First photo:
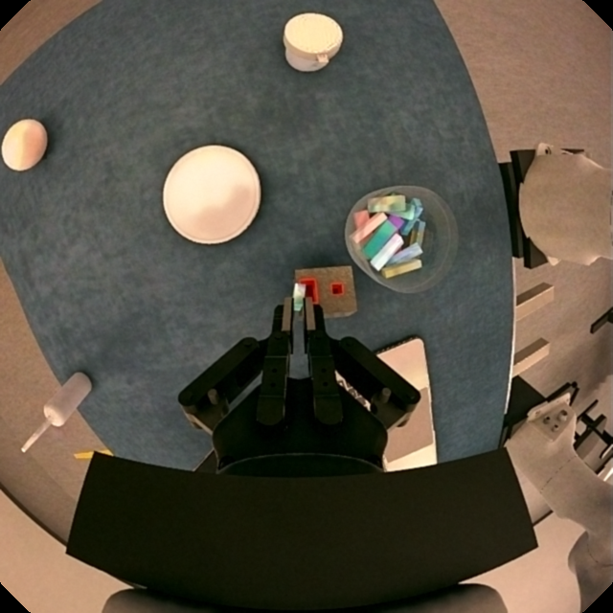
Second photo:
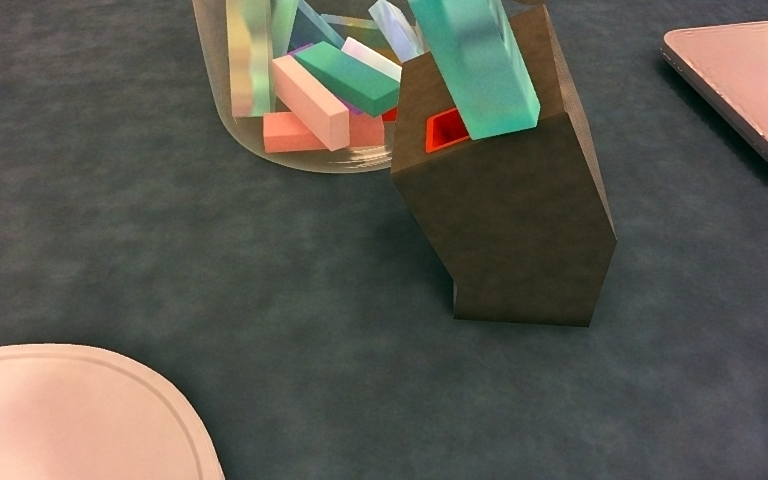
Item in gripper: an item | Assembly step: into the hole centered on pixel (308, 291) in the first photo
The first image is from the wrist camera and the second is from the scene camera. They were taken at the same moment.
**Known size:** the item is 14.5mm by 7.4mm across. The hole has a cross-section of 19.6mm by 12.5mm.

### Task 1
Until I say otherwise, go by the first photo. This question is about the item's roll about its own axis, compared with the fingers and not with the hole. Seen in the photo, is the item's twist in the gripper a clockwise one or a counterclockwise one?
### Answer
It's a clockwise twist.

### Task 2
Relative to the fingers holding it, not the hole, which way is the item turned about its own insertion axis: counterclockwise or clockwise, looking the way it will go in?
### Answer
Clockwise

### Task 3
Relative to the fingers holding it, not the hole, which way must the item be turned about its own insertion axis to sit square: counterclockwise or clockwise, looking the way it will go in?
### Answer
Counterclockwise

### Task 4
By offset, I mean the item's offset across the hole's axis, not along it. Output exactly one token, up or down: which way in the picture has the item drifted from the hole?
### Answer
down

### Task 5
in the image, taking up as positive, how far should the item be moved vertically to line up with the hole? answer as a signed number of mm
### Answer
+10.1 mm

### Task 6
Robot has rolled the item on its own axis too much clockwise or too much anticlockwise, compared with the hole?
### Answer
clockwise

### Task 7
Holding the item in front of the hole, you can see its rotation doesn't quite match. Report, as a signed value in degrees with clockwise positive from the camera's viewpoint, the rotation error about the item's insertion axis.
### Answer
+12.2 degrees

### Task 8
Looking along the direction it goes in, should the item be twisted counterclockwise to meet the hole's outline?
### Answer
Yes.

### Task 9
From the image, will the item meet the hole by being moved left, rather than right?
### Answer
No

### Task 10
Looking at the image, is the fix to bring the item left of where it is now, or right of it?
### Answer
The fix is to bring it right.

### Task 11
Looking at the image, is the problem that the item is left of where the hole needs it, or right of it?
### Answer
It's left of it.
